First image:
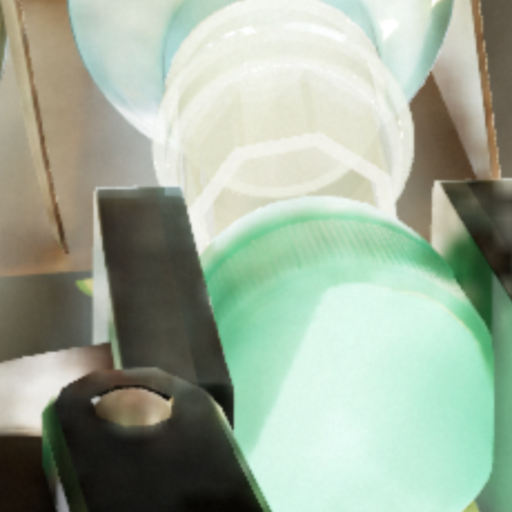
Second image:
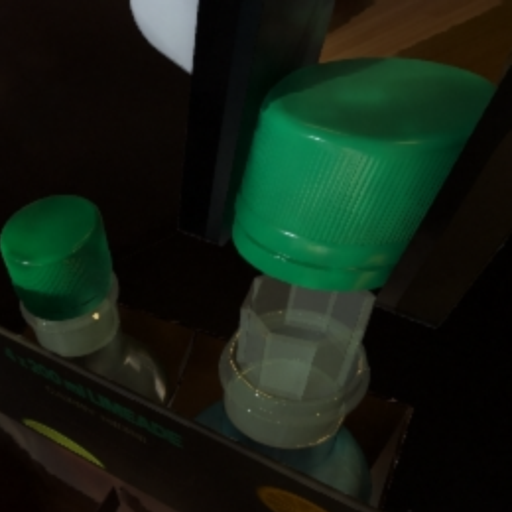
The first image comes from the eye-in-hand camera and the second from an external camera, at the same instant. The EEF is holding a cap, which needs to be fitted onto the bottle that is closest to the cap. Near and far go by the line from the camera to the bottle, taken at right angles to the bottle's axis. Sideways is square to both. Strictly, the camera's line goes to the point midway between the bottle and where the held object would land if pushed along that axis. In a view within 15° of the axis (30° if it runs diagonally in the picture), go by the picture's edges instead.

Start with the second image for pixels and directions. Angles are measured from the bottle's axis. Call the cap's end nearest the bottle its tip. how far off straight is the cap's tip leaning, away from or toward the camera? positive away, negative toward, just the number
-8°
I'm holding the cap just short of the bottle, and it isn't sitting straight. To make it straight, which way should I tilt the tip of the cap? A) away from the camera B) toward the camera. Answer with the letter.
A
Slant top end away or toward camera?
toward
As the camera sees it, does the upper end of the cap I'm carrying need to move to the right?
No
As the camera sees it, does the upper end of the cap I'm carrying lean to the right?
Yes
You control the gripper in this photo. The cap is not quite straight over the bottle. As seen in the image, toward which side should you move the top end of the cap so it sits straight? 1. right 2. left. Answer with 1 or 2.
2
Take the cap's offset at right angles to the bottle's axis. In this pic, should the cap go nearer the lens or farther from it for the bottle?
Farther
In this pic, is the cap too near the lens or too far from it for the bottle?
Too near
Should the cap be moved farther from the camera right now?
Yes
